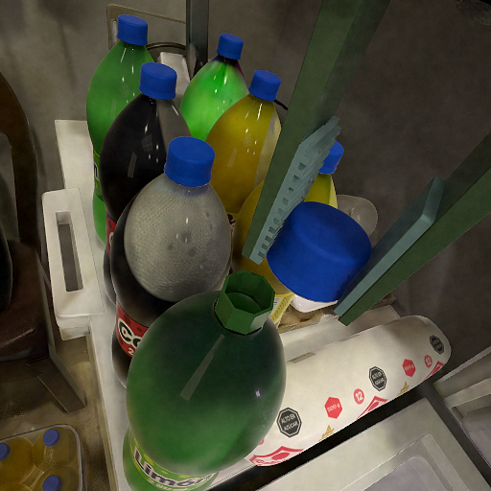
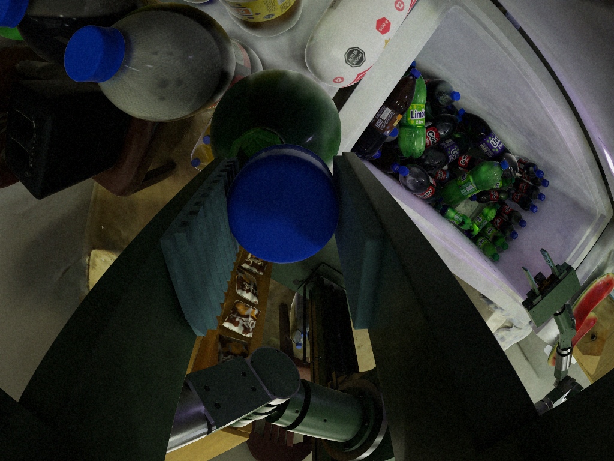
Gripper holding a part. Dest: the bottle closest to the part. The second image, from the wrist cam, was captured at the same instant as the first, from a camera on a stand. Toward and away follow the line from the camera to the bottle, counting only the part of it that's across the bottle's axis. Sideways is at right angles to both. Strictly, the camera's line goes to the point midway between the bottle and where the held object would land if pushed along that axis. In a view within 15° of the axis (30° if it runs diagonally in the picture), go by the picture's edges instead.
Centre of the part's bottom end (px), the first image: (307,266)
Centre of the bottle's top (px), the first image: (249,292)
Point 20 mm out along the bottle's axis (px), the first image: (262,263)
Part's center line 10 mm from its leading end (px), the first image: (320,246)
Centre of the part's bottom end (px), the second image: (285,194)
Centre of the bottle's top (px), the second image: (254,161)
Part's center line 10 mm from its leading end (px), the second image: (283,204)
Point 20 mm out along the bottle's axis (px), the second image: (245,174)
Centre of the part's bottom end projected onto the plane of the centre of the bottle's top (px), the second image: (290,167)
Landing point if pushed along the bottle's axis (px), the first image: (275,316)

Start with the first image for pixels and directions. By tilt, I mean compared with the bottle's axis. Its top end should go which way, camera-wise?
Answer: Toward the camera.

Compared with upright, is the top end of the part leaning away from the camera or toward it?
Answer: away

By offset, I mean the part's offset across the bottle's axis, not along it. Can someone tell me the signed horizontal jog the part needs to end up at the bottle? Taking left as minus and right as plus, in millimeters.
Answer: -14.9 mm

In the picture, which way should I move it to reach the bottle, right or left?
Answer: left

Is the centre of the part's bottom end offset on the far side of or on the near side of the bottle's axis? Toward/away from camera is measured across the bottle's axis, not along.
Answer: Near side

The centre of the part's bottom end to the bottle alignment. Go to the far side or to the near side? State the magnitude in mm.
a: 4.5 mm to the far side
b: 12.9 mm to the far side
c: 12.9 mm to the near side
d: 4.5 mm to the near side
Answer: a

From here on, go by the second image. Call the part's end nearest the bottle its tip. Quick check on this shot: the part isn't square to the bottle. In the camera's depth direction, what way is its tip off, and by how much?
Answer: Away from the camera, 5°

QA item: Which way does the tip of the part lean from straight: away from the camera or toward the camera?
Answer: The tip leans 5° away from the camera.
